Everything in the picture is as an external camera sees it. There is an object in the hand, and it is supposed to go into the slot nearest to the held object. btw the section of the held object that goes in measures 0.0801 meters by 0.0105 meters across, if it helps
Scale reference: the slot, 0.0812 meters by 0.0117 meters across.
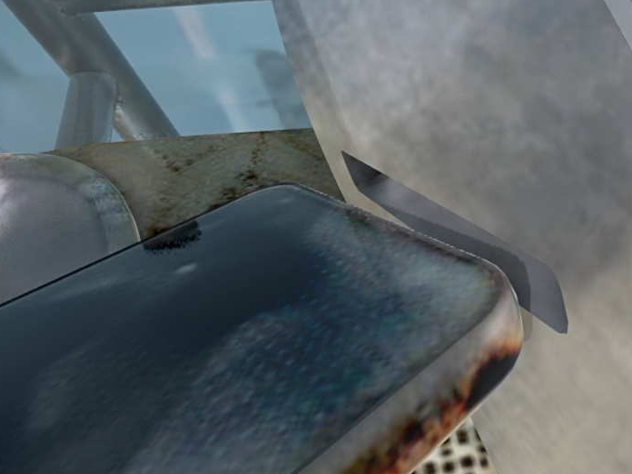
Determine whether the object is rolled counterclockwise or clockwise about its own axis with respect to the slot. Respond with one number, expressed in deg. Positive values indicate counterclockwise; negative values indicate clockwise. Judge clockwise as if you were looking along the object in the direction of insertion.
-1
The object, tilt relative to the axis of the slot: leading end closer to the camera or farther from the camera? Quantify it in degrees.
farther, 10°
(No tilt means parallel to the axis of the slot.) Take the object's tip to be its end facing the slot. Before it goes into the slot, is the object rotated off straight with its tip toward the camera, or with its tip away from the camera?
It's rotated with its tip away from the camera.
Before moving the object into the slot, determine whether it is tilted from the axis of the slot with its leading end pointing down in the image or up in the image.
up
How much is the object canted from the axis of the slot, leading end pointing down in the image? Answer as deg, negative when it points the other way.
-2
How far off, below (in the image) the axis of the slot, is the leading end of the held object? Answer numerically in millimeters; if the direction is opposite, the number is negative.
-0.3
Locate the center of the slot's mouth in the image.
(416, 213)
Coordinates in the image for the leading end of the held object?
(380, 231)
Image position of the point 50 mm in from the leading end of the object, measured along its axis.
(66, 415)
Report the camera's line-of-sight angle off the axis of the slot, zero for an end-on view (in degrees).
73°
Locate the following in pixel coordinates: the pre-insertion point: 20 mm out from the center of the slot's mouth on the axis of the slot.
(319, 265)
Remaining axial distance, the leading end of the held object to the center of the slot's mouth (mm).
7.8 mm
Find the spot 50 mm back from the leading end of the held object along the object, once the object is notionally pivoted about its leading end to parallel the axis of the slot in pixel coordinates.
(79, 389)
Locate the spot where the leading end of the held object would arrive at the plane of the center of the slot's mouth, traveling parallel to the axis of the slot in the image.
(416, 212)
